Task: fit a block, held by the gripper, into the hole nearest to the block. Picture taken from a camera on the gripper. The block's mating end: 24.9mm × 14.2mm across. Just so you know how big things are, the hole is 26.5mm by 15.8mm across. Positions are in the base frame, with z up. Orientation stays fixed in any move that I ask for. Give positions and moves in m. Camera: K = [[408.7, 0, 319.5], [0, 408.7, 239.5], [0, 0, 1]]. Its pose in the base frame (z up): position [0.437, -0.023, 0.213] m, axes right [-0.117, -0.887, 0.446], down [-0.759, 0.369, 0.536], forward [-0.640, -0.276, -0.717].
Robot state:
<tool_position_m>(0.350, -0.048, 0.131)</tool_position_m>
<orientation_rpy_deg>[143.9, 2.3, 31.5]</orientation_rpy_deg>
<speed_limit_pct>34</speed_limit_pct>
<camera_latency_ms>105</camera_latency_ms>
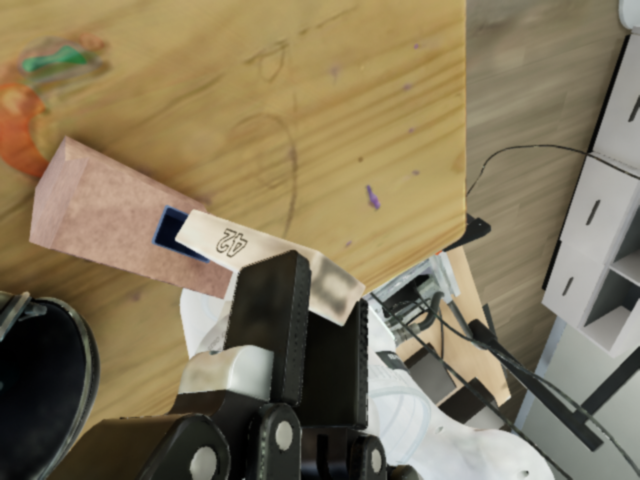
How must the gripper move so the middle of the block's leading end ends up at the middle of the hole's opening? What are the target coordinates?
(0.346, -0.041, 0.118)
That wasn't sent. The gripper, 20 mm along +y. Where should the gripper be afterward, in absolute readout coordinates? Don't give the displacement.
(0.350, -0.028, 0.131)
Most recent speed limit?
34%
